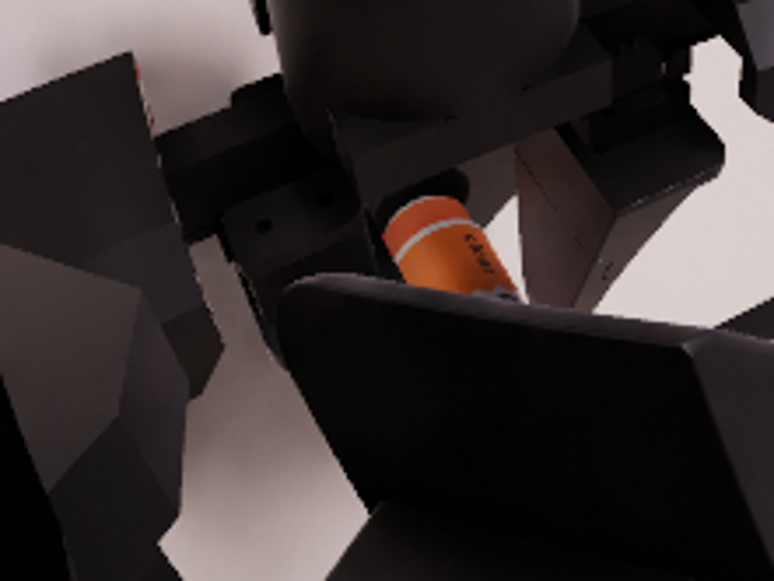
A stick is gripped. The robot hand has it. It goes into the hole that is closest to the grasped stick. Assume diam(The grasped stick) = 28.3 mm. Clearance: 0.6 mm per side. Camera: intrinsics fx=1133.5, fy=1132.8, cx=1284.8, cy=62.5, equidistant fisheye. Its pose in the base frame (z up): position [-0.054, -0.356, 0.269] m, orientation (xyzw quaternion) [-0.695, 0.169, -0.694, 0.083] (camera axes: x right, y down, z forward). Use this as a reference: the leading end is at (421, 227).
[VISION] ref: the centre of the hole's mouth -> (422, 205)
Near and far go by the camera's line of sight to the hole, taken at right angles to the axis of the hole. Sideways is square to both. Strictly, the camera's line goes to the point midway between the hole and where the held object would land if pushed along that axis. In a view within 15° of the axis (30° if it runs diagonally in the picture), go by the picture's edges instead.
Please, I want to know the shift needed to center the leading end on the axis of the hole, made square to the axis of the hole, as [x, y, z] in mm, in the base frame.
[2.8, -0.3, 1.3]

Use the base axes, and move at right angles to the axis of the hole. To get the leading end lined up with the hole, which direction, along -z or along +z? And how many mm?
+z, 1 mm

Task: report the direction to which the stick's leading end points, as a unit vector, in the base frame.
[0.34, 0.81, -0.47]

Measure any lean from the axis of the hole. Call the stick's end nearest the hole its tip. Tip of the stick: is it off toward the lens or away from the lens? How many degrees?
Away from the lens, 6°

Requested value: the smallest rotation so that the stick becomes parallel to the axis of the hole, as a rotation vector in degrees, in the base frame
[5, 0, 4]

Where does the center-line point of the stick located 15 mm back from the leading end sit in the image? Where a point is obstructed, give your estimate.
(444, 270)

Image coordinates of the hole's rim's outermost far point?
(435, 232)

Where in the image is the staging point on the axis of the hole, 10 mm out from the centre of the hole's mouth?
(437, 236)

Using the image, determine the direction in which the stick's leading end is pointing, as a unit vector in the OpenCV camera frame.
[-0.73, -0.63, 0.25]

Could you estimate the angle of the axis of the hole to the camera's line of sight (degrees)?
58°

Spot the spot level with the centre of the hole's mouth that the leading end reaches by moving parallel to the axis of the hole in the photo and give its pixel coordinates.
(411, 208)
